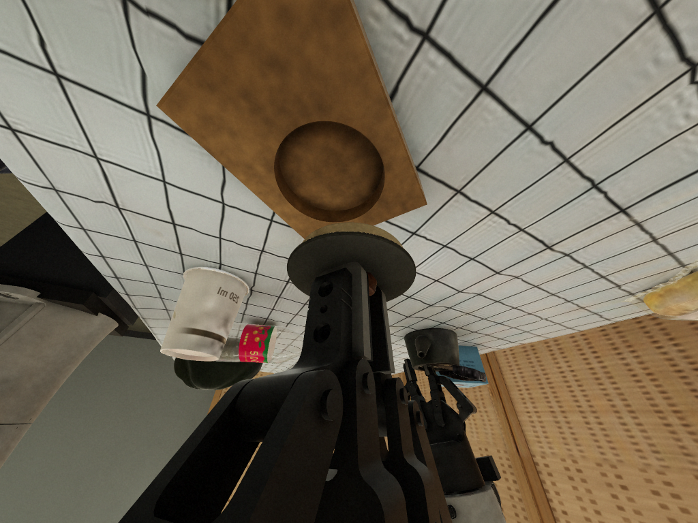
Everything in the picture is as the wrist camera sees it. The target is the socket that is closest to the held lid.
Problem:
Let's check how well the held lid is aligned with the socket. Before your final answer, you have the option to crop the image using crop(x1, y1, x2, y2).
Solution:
crop(220, 110, 480, 370)
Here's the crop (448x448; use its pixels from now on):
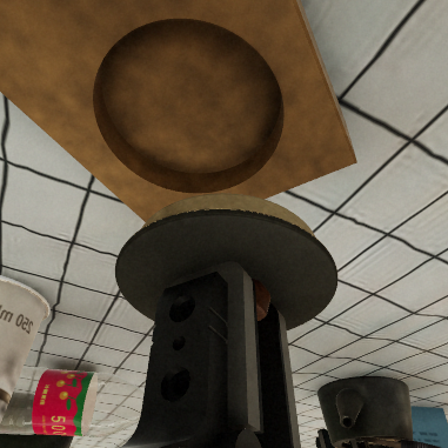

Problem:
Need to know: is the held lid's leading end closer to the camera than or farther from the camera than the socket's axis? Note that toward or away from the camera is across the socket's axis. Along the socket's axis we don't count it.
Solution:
Farther

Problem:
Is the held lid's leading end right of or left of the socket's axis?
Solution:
Right

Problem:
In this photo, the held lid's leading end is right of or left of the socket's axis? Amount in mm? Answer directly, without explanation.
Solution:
15 mm right
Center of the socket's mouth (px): (189, 123)
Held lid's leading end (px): (226, 259)
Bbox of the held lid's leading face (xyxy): [136, 190, 319, 305]
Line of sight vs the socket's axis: 33.6 degrees
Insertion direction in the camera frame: [0.03, -0.80, 0.59]
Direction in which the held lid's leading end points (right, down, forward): [0.05, -0.79, 0.61]
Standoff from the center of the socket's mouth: 43 mm
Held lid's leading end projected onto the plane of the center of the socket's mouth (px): (229, 164)
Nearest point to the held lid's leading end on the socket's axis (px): (175, 220)
